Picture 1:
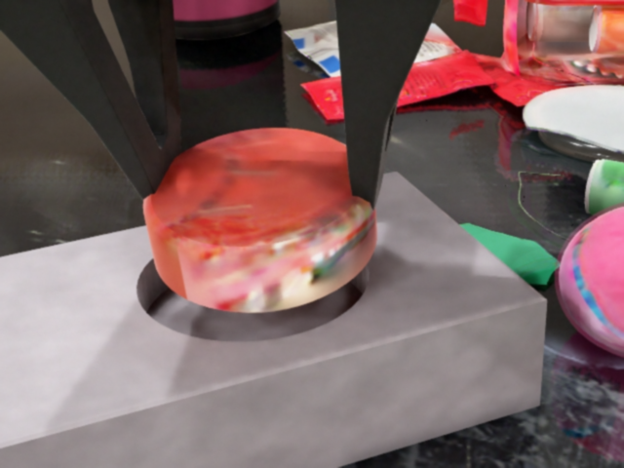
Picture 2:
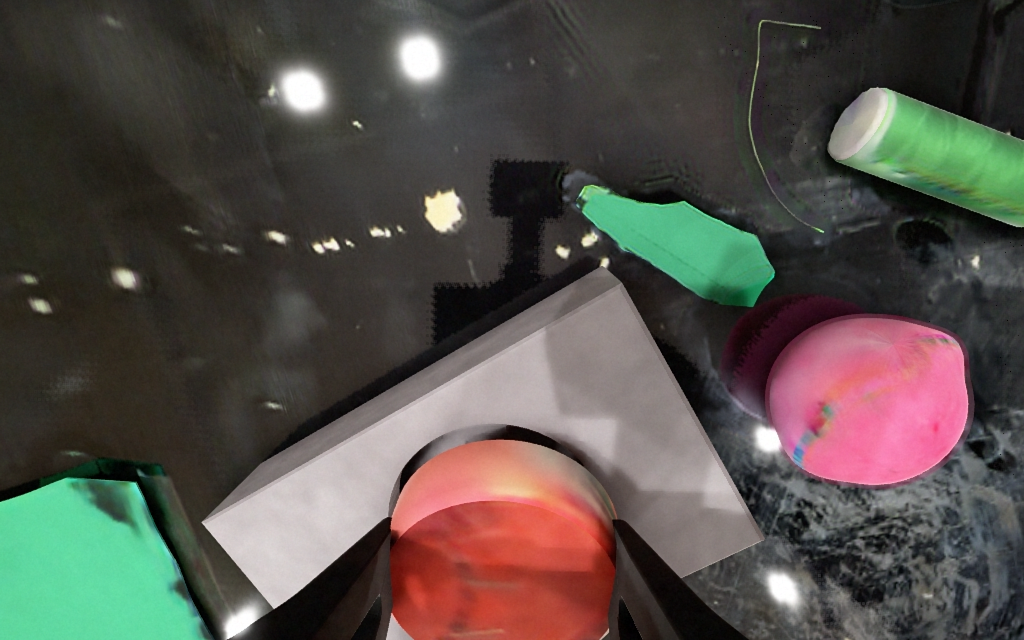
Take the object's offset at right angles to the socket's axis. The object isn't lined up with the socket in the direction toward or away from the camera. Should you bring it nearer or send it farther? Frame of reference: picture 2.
Farther

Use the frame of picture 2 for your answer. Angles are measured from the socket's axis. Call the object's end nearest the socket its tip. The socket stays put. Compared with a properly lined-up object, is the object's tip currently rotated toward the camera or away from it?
The tip is rotated 8° toward the camera.

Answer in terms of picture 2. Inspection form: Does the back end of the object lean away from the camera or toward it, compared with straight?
The back end leans 8° away from the camera.

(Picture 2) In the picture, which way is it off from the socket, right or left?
right
